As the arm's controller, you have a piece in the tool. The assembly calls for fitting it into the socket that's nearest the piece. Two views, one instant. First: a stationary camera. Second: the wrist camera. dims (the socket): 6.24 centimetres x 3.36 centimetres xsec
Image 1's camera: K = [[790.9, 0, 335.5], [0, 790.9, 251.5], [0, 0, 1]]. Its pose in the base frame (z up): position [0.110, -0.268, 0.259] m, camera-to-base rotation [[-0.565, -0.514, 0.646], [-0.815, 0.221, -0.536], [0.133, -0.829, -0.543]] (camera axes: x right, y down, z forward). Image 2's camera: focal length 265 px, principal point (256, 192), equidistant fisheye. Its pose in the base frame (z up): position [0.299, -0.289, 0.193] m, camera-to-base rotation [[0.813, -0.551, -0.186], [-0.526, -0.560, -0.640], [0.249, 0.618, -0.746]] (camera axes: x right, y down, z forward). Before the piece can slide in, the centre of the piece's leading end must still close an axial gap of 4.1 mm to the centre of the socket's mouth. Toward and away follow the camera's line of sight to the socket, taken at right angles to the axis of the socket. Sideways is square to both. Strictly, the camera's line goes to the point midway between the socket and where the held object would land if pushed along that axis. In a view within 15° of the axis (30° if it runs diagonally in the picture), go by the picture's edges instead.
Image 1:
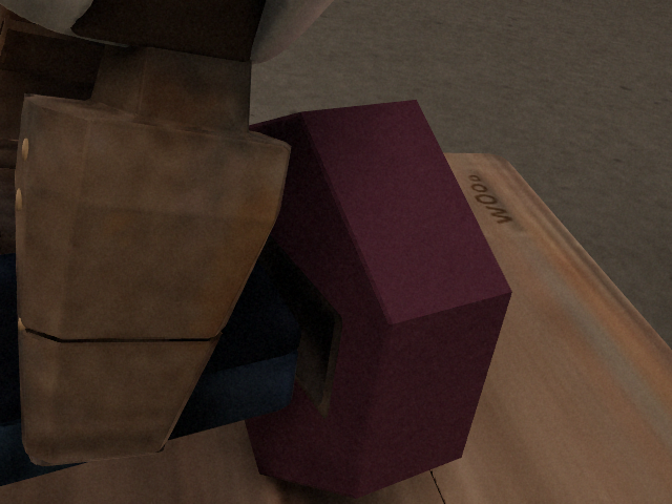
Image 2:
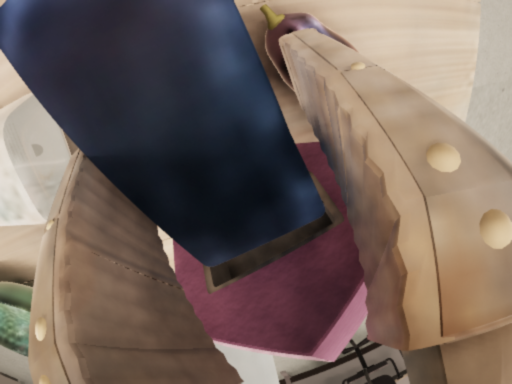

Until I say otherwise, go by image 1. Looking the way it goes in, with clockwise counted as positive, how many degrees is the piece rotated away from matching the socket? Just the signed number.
+2
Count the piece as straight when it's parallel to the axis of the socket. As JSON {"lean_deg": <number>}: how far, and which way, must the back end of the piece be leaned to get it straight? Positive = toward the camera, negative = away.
{"lean_deg": 4}
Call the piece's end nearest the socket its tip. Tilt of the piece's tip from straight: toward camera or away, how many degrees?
Toward, 4°
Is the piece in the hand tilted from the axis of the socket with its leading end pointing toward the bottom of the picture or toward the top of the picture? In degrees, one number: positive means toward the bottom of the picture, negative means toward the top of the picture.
2
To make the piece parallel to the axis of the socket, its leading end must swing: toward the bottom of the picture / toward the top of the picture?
Up
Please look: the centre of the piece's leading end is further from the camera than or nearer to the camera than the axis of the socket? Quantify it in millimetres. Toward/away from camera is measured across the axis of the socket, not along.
Further, 2.4 mm
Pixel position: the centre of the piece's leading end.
(263, 307)
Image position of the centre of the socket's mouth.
(277, 301)
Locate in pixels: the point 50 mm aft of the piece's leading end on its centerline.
(96, 339)
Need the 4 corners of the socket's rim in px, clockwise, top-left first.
(238, 204), (335, 317), (320, 408), (232, 289)
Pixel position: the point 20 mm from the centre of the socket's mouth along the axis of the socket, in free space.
(216, 315)
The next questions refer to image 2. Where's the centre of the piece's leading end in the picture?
(259, 221)
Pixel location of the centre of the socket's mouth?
(262, 230)
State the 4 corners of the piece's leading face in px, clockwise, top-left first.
(205, 223), (302, 175), (326, 216), (210, 269)
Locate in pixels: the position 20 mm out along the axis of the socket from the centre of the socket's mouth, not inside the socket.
(240, 206)
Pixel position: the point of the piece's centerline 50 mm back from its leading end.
(202, 138)
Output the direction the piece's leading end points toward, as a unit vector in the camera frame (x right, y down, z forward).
[0.40, 0.64, 0.65]
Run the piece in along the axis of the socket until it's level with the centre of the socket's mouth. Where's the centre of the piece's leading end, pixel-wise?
(263, 225)
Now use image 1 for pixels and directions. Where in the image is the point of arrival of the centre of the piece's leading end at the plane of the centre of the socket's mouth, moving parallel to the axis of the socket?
(275, 304)
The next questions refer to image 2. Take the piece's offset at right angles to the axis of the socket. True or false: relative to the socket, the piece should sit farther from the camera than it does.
False
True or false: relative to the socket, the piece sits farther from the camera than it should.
True
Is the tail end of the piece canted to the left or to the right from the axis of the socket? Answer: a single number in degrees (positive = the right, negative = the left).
4
